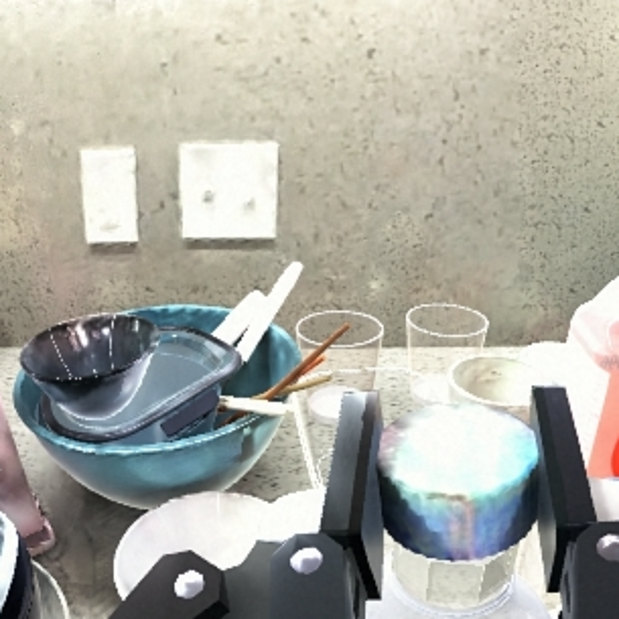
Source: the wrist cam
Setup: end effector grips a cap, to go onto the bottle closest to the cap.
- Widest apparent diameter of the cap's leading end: 160 px
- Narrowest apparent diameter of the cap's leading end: 103 px
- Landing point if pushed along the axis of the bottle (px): (456, 521)
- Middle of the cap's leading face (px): (458, 505)
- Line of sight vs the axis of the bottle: 48°
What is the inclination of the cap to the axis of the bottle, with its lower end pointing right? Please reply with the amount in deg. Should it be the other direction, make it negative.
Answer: 7
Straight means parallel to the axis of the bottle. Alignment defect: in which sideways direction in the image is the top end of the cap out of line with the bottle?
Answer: Left
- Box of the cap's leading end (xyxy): [379, 459, 538, 562]
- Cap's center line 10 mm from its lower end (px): (457, 467)
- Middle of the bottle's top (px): (457, 519)
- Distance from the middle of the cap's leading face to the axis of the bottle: 0.5 mm
